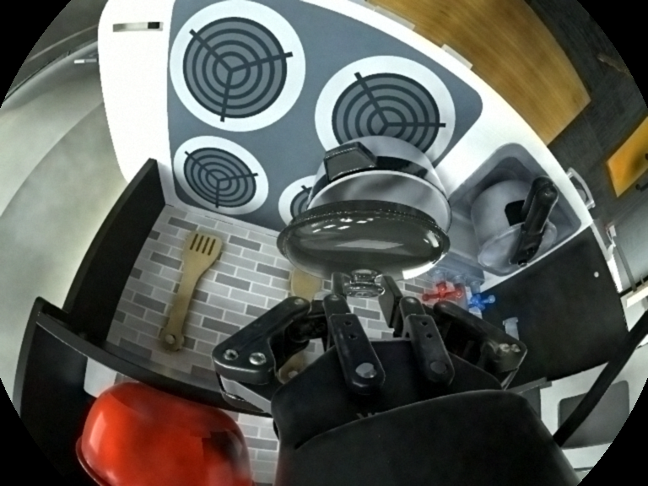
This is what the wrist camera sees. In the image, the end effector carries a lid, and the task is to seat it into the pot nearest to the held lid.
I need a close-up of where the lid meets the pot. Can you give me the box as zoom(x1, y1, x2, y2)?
zoom(220, 70, 530, 380)
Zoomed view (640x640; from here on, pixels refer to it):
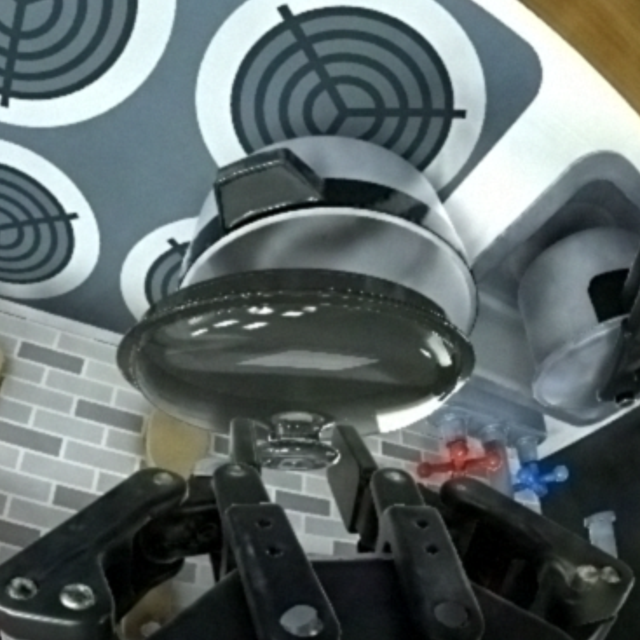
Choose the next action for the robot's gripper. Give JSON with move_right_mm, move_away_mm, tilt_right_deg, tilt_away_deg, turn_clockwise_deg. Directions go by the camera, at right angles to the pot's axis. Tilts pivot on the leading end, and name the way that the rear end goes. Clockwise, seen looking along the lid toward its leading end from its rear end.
{"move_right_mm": 12.3, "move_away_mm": 16.6, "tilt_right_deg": 0, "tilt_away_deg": -12, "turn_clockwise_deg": 0}
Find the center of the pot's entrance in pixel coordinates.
(327, 329)
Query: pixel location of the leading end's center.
(295, 353)
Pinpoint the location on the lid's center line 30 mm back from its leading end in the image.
(294, 437)
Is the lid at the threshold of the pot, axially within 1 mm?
No
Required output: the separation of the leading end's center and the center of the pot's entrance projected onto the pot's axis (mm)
23.4 mm
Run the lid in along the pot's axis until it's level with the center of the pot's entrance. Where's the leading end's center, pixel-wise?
(295, 303)
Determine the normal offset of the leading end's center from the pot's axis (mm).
20.7 mm
